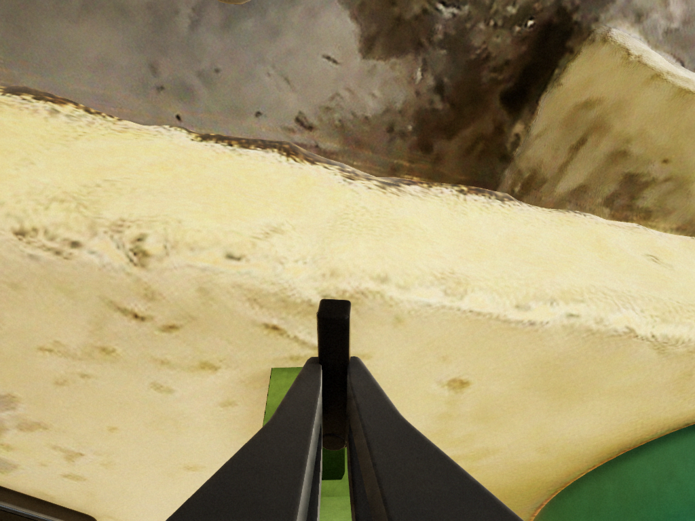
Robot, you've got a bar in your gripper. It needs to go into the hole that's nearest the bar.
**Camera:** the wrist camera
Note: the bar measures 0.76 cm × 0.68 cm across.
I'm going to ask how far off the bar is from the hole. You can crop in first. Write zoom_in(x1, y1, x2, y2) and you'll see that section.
zoom_in(260, 331, 450, 521)
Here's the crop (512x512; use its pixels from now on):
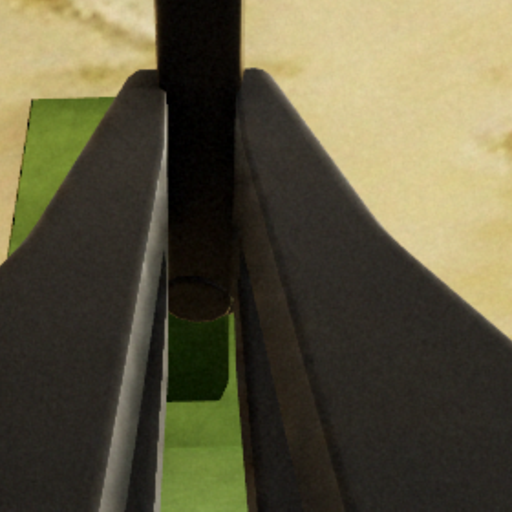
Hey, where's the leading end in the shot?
[204, 294]
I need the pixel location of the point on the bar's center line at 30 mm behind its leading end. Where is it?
[202, 81]
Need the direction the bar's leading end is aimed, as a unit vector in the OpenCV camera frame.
[-0.01, 0.83, 0.56]
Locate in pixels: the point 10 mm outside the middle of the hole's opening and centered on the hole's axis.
[164, 302]
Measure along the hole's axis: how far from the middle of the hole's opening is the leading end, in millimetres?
15.7 mm
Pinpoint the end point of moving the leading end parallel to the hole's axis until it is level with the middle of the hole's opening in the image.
[214, 368]
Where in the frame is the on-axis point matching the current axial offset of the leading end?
[159, 274]
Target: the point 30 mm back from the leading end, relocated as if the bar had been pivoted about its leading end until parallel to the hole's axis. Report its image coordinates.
[179, 112]
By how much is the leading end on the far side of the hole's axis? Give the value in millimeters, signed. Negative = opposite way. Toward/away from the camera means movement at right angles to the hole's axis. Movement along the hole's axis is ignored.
-3.1
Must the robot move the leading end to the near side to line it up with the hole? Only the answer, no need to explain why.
no
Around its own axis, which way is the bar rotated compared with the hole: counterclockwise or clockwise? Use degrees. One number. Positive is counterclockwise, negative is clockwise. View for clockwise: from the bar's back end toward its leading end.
-5
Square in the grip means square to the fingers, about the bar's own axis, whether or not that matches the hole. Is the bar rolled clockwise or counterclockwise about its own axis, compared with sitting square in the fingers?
clockwise
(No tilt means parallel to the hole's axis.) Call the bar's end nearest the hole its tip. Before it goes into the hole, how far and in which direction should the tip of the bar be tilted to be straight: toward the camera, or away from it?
6° away from the camera
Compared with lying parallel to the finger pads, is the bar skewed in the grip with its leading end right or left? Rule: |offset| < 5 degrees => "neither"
neither
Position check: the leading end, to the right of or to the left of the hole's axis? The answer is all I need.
right
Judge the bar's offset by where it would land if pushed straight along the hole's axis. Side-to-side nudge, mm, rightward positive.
-4.1 mm
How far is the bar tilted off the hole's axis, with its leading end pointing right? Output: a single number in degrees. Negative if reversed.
-4
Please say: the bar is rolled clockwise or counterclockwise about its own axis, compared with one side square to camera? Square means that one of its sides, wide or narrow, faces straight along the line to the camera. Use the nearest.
clockwise
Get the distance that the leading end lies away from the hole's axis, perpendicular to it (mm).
5.1 mm
